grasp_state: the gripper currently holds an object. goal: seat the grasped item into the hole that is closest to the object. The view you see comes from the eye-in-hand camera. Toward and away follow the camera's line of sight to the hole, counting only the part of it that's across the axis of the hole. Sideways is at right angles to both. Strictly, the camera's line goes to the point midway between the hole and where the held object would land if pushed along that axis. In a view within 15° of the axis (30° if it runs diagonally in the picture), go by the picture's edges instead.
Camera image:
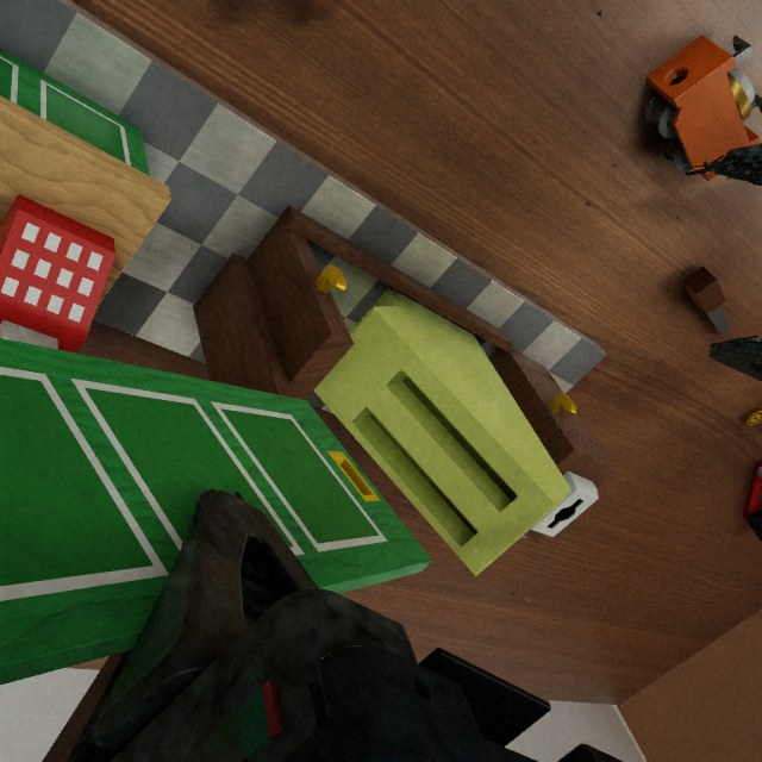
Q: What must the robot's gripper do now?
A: Swing the object's back end 11.5° toward the bottom of the picture and 6.1° further from the camera, pivoting on its leading end. Shift the object 2.3 mm further from the camera. Then push it straight in.

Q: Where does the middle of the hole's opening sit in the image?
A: (449, 439)

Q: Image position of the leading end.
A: (360, 482)

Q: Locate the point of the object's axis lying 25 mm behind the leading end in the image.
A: (326, 481)

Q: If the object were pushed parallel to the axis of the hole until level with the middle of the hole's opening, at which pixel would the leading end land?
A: (453, 435)

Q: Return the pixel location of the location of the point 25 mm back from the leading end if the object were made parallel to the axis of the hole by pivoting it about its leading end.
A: (326, 499)

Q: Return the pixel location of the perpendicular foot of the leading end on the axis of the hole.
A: (356, 486)
